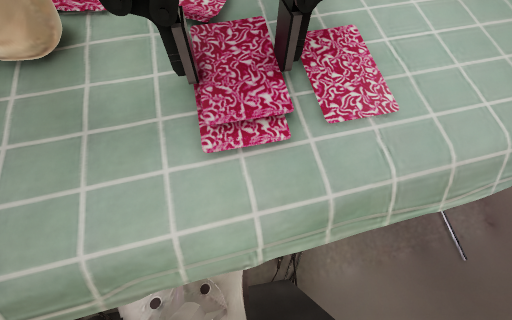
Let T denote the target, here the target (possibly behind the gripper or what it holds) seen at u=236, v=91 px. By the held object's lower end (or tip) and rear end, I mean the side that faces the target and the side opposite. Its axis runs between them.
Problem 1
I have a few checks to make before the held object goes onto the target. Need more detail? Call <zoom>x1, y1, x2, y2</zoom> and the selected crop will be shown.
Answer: <zoom>150, 10, 360, 220</zoom>
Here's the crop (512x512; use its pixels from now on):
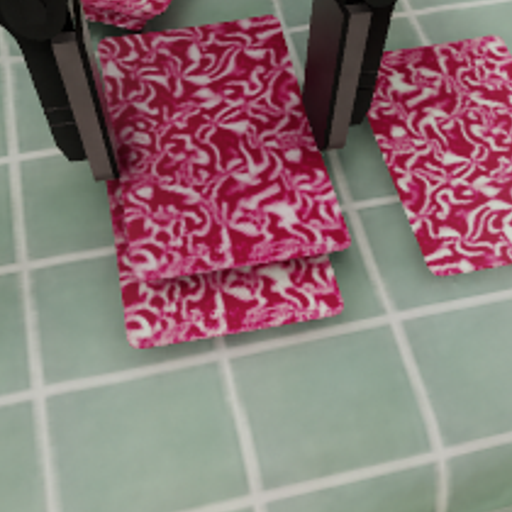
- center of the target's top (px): [210, 198]
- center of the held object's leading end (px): [216, 141]
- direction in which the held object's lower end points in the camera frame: [-0.04, 0.36, 0.93]
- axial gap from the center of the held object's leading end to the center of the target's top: 6.0 mm
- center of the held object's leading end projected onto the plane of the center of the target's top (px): [216, 156]
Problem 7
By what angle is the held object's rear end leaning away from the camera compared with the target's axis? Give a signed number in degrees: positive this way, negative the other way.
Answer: 0
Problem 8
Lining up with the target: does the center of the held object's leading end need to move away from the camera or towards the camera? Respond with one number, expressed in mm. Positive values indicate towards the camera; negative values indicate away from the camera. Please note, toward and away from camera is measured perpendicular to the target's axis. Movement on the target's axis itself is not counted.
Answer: 14.9
